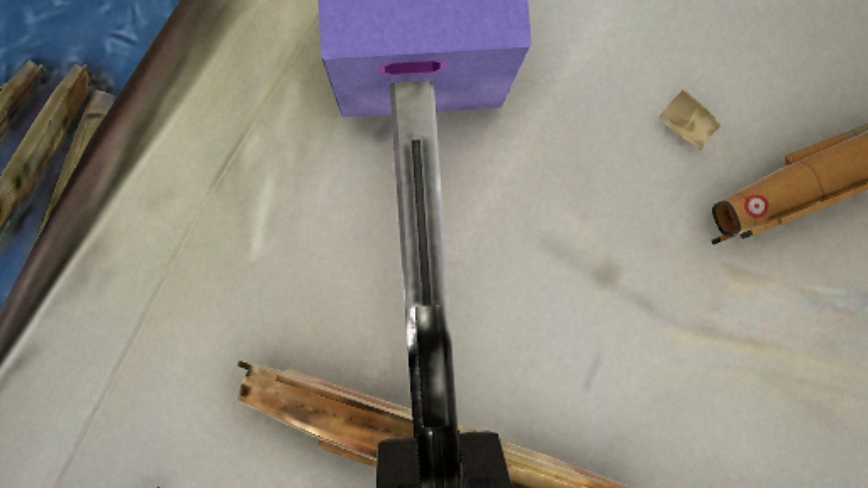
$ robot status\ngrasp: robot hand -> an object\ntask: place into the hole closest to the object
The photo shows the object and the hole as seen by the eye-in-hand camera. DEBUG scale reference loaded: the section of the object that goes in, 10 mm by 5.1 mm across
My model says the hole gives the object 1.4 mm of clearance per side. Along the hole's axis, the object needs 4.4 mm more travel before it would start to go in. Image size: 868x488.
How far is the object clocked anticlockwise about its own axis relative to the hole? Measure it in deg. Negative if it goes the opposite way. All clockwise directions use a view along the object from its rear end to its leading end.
0

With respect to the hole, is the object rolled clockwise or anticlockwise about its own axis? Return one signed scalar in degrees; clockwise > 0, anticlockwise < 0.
0

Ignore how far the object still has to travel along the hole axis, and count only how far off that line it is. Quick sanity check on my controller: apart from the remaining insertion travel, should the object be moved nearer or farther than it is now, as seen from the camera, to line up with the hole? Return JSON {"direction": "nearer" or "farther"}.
{"direction": "farther"}

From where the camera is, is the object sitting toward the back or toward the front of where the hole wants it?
front

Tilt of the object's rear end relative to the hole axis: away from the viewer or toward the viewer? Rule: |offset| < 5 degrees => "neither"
neither

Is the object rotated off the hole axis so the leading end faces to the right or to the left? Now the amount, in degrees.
0 degrees

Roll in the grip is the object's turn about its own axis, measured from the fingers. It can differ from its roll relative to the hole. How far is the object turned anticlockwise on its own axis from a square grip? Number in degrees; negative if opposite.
0
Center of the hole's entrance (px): (412, 67)
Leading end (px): (411, 84)
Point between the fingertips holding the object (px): (436, 448)
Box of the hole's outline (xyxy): [384, 61, 440, 74]
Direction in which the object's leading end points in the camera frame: [-0.07, -1.00, 0.03]
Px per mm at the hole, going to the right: 4.3
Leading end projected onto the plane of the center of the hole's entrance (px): (410, 65)
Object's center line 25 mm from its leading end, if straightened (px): (419, 192)
